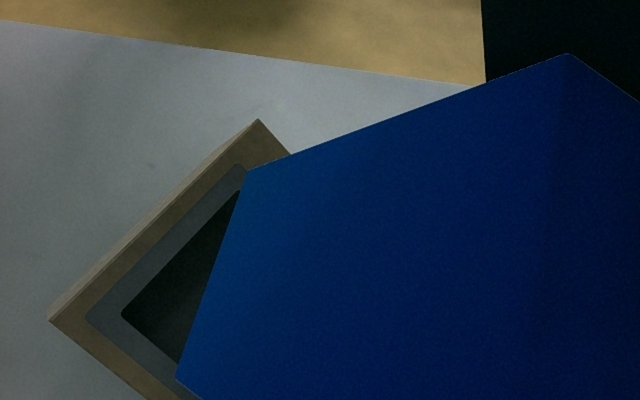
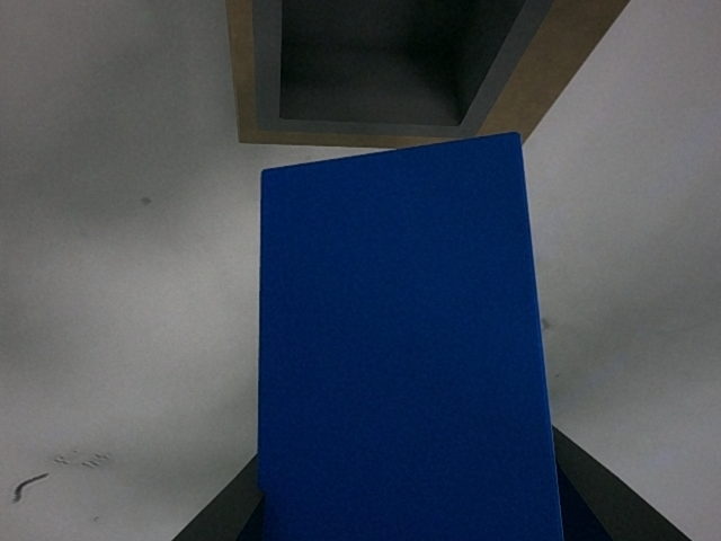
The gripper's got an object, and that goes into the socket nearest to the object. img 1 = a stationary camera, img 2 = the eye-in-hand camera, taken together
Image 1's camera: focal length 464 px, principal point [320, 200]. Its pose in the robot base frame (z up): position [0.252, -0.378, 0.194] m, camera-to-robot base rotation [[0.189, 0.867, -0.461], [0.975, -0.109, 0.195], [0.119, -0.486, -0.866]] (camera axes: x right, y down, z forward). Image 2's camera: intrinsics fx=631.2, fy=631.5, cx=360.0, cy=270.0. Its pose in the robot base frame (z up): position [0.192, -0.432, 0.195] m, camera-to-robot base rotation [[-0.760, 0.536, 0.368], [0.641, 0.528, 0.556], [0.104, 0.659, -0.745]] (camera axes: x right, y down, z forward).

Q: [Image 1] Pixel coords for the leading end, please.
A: [304, 299]
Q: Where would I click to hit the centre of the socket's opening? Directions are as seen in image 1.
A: [244, 303]
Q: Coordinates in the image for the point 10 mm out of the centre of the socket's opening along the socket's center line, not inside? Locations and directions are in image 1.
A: [258, 304]
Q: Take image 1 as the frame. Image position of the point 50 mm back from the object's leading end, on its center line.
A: [495, 327]
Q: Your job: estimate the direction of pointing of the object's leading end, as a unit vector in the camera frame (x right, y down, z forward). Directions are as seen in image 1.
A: [-0.55, 0.10, 0.83]
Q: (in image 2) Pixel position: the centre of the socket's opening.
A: [387, 64]
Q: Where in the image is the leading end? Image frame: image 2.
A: [409, 198]
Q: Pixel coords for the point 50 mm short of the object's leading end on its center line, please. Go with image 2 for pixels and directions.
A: [423, 458]
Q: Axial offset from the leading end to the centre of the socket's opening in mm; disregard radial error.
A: 32 mm
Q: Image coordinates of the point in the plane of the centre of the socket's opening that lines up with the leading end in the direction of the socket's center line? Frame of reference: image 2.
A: [400, 64]
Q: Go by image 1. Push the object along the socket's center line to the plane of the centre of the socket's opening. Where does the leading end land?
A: [250, 294]
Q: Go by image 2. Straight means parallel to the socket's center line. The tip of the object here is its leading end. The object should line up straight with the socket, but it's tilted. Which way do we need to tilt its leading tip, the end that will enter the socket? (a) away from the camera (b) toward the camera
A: a
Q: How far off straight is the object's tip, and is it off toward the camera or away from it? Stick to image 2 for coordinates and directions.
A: 3°, toward the camera
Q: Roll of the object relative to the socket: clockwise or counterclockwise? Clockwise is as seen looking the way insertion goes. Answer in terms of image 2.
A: Counterclockwise
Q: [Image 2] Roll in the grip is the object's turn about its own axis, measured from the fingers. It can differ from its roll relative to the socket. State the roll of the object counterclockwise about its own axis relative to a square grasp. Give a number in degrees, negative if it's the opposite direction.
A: 10
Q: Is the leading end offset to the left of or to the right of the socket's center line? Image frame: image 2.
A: Right
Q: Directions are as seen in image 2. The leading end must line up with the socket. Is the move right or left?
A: Left
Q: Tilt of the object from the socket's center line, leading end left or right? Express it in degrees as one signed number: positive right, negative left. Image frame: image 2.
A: 1
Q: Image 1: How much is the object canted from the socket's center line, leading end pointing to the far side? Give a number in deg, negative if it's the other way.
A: -3
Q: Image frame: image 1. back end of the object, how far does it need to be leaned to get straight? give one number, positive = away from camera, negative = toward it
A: -3°
